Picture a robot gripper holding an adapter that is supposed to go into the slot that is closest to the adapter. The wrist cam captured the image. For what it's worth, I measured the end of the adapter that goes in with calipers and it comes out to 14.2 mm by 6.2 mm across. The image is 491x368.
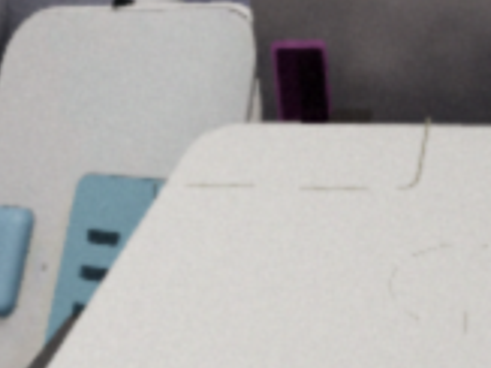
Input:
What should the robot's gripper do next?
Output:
Move the adapter 10.1 mm left and 2.8 mm closer to the camera. Then guide it straight in.
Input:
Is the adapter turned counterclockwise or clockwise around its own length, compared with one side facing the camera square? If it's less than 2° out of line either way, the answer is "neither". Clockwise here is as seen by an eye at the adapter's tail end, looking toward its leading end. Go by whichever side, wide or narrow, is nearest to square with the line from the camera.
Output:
counterclockwise
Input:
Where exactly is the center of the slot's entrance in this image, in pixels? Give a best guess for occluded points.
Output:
(303, 96)
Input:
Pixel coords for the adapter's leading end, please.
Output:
(355, 154)
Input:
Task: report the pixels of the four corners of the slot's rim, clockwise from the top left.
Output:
(274, 48), (322, 47), (331, 144), (284, 143)
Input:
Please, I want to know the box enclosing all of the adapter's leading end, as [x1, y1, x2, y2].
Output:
[330, 107, 379, 200]
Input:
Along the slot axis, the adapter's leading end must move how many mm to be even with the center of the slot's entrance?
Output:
4.8 mm
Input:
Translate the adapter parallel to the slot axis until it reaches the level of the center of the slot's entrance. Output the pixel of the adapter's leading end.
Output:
(359, 139)
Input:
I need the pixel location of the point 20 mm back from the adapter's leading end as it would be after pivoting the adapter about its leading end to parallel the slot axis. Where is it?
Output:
(331, 224)
